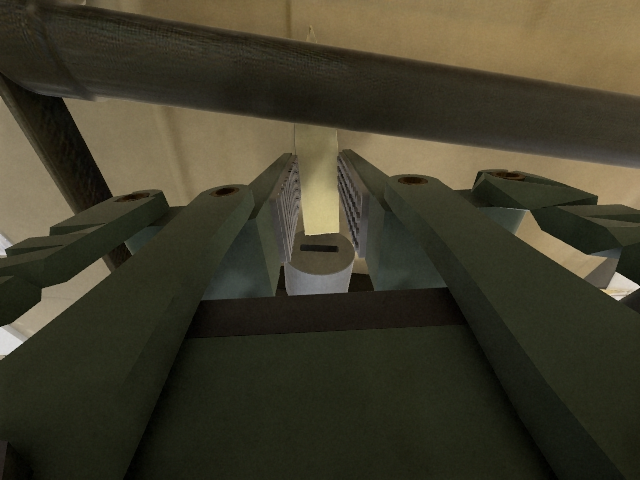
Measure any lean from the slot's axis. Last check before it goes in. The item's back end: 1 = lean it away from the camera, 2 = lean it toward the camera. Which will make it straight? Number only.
2

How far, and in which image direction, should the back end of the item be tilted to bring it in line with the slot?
7° to the right

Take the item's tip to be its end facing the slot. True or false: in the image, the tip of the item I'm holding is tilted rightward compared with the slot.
True

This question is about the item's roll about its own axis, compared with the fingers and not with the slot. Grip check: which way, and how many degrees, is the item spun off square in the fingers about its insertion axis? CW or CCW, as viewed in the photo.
CCW 5°

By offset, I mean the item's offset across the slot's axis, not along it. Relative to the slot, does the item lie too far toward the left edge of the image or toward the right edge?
It lies too far toward the right edge.

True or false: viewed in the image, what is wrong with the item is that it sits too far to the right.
True

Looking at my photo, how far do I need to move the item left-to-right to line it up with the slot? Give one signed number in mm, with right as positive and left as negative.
-1.0 mm

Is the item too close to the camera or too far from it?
Too far

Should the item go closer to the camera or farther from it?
Closer

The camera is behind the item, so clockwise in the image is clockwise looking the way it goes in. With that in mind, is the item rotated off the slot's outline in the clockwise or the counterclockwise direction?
It's rotated off in the counterclockwise direction.

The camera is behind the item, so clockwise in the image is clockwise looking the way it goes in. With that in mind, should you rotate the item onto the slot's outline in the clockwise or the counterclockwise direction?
Rotate it in the clockwise direction.
